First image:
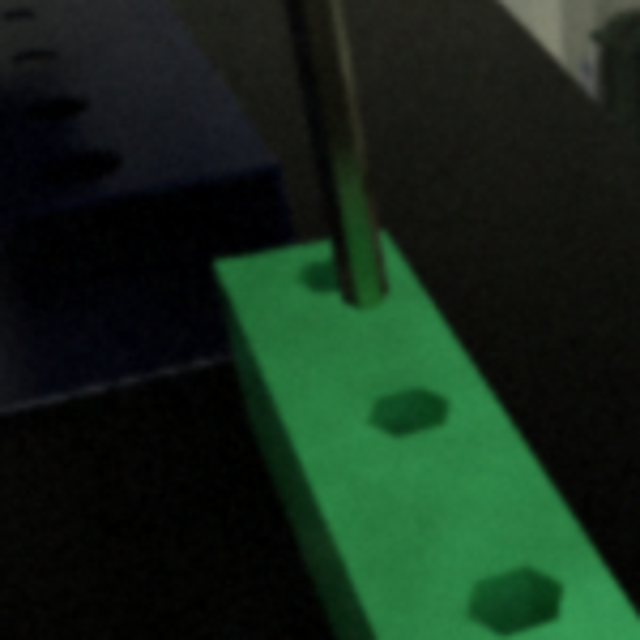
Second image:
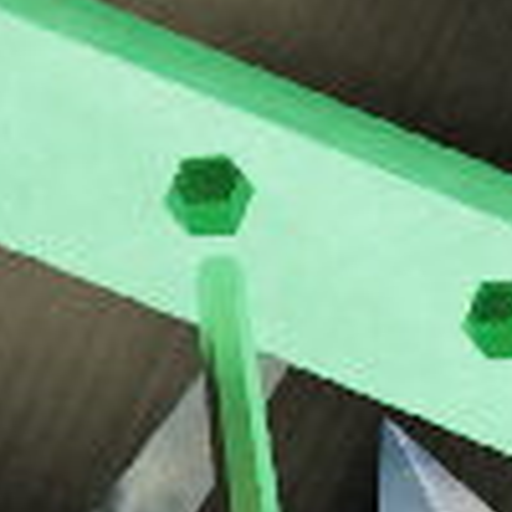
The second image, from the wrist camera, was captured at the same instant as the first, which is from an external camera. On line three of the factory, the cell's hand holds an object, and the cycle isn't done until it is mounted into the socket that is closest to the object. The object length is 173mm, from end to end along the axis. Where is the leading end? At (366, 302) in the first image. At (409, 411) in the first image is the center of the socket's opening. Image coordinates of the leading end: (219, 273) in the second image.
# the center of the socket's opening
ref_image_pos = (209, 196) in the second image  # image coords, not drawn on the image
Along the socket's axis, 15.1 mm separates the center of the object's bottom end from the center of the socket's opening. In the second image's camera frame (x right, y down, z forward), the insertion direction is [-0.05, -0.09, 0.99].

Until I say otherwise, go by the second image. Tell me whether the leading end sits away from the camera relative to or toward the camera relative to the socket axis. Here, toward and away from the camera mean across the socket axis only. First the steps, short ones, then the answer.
The second image: leading end at (219, 273), socket at (209, 196)
The first image: leading end at (366, 302), socket at (409, 411)
Let g be the gap along the axis, d the offset away from the second image's camera, and s the offset to the right in the second image
s ≈ -0.3 mm
In the second image it looks 7.2 mm out along the axis: 0.26 g + 0.96 d = 7.2
In the first image it looks 11.2 mm out along the axis: 0.82 g - 0.4 d - 0.4 s = 11.2
Solving: g = 15.2 mm, d = 3.4 mm
Final answer: away
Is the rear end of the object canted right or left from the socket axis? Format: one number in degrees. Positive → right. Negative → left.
1
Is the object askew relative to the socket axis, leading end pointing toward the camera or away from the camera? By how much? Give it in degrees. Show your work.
If it were straight, the object would be seen about 17° from end-on
It's seen about 15° from end-on
Its rear end leans 17 - 15 = 2° toward the camera, so its leading end points away from the camera
Final answer: away, 2°
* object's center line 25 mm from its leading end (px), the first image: (335, 51)
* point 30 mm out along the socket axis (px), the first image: (371, 149)
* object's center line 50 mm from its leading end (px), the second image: (254, 441)
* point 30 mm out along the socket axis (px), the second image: (224, 284)
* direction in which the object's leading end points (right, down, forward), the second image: [-0.05, -0.06, 1.00]
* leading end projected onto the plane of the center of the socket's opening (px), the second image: (211, 229)
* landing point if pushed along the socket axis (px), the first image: (385, 426)
